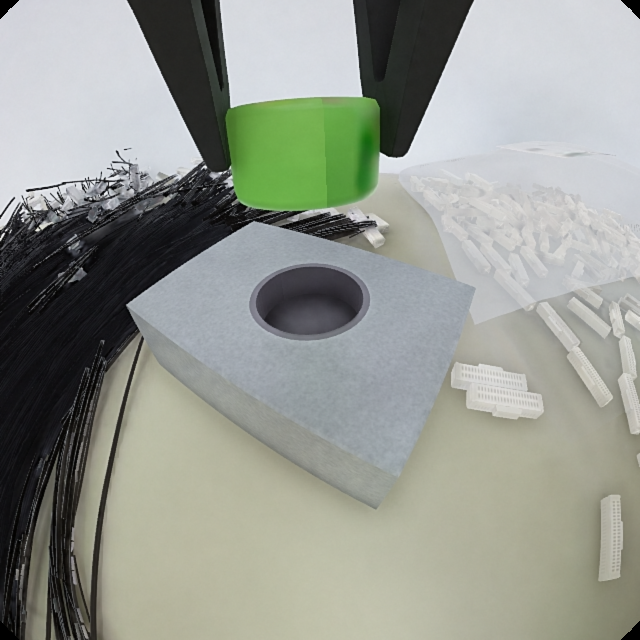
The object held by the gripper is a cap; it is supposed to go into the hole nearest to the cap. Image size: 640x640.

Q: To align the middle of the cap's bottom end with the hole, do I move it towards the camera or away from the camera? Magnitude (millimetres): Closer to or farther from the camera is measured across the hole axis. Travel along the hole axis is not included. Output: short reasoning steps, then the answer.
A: Lower end at (306, 186), hole at (309, 296)
Gap along the axis ≈ 34.6 mm
Pushed straight in, it lands at (313, 309)
Its miss has a component of 13.7 px towards the camera
Scale that way ≈ 2.25 px/mm
Offset = 13.7 / 2.25 = 6.1 mm
Answer: 6.1 mm away

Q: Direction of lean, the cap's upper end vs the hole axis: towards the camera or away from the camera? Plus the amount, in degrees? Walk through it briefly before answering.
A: If it were straight, the cap would be seen about 72° from end-on
It's seen about 74° from end-on
Its upper end leans 74 - 72 = 2° away from the camera, so its lower end points towards the camera
Answer: 2° away

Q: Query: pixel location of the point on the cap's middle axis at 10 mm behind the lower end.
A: (303, 141)

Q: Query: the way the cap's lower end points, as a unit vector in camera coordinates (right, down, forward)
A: [0.04, 0.75, 0.66]

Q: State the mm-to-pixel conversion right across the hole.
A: 3.4

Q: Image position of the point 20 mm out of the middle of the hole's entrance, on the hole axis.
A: (305, 234)
